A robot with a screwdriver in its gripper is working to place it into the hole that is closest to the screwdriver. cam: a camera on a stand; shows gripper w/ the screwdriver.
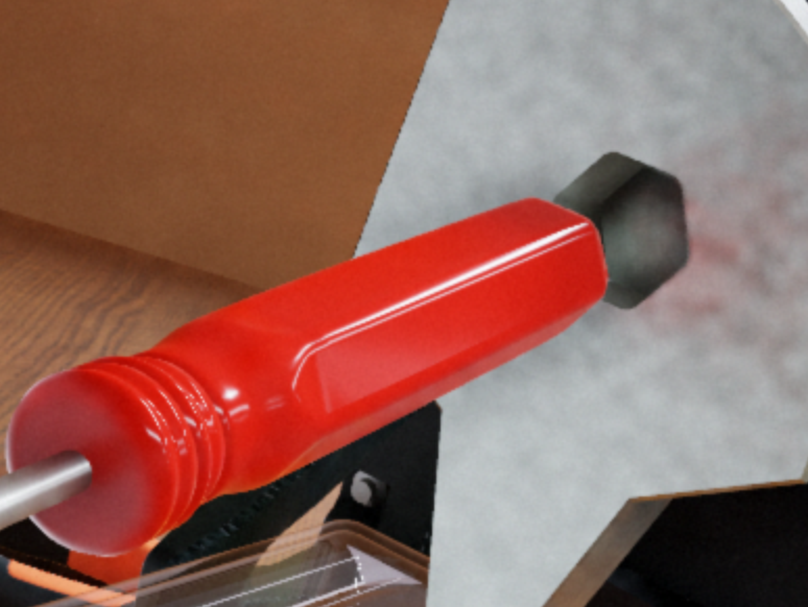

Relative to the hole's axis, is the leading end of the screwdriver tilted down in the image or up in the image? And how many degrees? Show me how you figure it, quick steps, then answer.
Leading end at (559, 258)
50 mm back along its center line: (110, 453)
If it were straight, that would be at (150, 261)
The difference has a component of 195.8 px down in the image
At about 18.73 px/mm, that's 195.8 / 18.73 = 10.5 mm
Its back end leans asin(10.5 / 50) = 12° that way, so its leading end points up in the image
Final answer: up, 12°
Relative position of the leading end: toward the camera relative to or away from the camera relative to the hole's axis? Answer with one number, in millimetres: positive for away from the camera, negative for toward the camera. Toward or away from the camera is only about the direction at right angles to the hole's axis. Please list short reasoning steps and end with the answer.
Leading end at (559, 258), hole at (619, 230)
Gap along the axis ≈ 10.3 mm
Pushed straight in, it lands at (608, 258)
Its miss has a component of 11.2 px away from the camera
Scale that way ≈ 10.15 px/mm
Offset = 11.2 / 10.15 = 1.1 mm
Final answer: 1.1
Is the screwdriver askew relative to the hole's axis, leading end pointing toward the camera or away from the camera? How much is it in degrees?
toward, 4°
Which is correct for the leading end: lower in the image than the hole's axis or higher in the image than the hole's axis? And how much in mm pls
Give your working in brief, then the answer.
Leading end at (559, 258), hole at (619, 230)
Gap along the axis ≈ 10.3 mm
Pushed straight in, it lands at (608, 258)
Its miss has a component of 27.9 px down in the image
Scale that way ≈ 10.85 px/mm
Offset = 27.9 / 10.85 = 2.6 mm
Final answer: lower, 2.6 mm
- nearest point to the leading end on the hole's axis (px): (572, 228)
